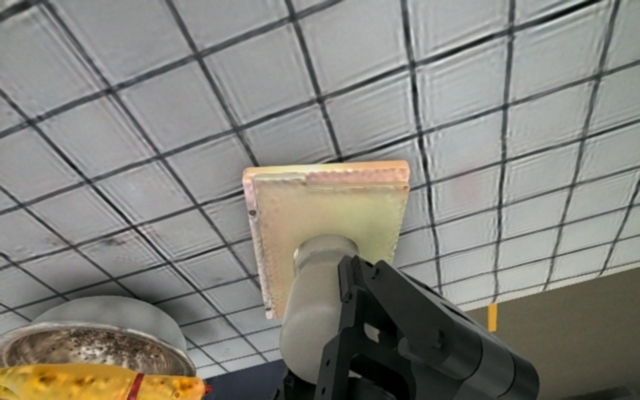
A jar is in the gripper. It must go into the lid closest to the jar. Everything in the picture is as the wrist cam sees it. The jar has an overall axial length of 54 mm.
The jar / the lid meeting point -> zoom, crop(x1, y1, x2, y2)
crop(230, 220, 410, 400)
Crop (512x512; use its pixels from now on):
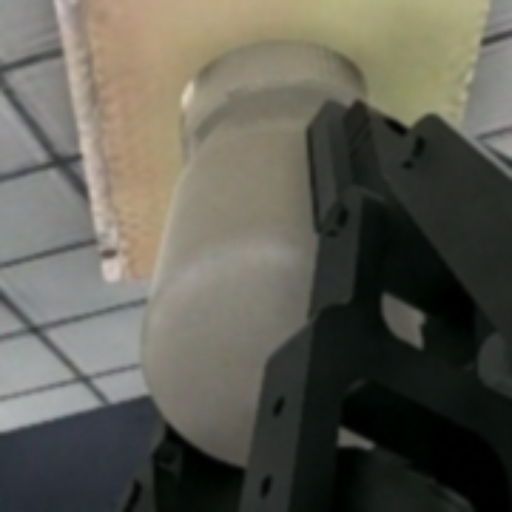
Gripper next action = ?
Tilt the jar's tail end 4° to the right and 22° away from the viewer, pivoting on its leading end. Then push it straight in.
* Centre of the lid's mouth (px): (280, 148)
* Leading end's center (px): (283, 187)
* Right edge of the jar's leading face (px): (376, 179)
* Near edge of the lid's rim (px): (273, 86)
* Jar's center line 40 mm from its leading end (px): (281, 309)
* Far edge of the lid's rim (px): (287, 202)
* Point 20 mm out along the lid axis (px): (289, 222)
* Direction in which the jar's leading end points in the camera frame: [0.04, -0.28, 0.96]
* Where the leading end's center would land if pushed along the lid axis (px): (278, 148)
